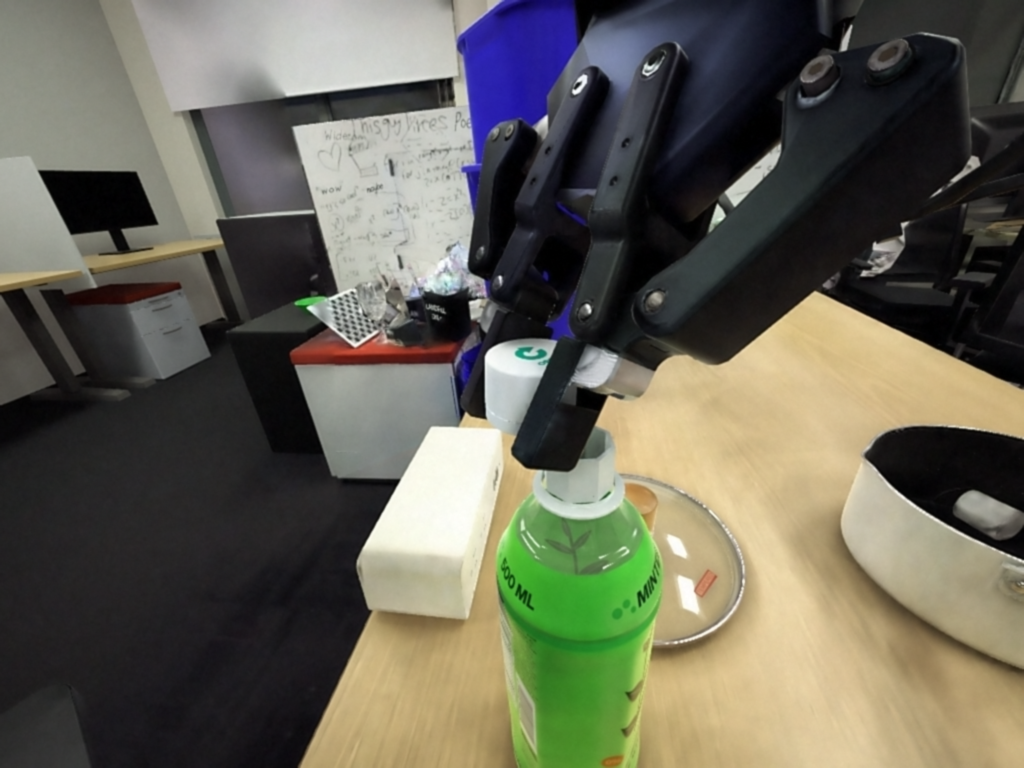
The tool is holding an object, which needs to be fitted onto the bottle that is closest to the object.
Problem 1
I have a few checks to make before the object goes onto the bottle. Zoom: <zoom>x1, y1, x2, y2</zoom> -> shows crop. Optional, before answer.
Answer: <zoom>460, 310, 760, 610</zoom>
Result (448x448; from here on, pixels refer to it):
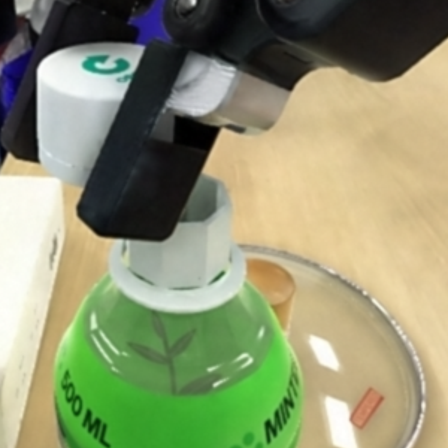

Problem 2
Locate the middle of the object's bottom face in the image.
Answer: (107, 153)

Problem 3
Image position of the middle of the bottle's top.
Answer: (177, 195)

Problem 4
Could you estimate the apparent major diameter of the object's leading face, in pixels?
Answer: 137

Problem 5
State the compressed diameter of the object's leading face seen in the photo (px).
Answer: 70

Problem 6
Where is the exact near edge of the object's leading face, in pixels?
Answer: (103, 192)

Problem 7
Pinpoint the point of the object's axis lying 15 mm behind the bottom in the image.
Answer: (108, 91)

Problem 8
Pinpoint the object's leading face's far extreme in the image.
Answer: (110, 122)

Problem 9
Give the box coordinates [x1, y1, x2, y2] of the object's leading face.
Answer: [38, 122, 176, 192]

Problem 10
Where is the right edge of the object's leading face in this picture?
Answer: (176, 156)

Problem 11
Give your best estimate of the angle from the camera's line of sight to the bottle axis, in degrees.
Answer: 55

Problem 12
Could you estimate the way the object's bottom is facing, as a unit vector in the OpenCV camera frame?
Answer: [0.00, 0.90, 0.45]

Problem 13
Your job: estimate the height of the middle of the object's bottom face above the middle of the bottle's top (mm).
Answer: 12.1

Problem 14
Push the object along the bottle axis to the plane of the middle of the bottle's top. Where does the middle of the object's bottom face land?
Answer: (109, 199)

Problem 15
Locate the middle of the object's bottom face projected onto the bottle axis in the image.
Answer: (177, 148)

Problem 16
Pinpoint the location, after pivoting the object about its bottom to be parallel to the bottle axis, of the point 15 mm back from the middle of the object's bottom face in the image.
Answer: (104, 91)

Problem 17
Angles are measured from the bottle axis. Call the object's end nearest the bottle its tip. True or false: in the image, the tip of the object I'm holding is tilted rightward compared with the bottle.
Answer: False

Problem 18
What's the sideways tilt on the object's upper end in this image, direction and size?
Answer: Right, 3°

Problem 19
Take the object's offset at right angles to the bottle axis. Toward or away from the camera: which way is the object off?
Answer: Toward the camera

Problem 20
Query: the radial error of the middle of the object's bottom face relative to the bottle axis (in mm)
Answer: 15.4
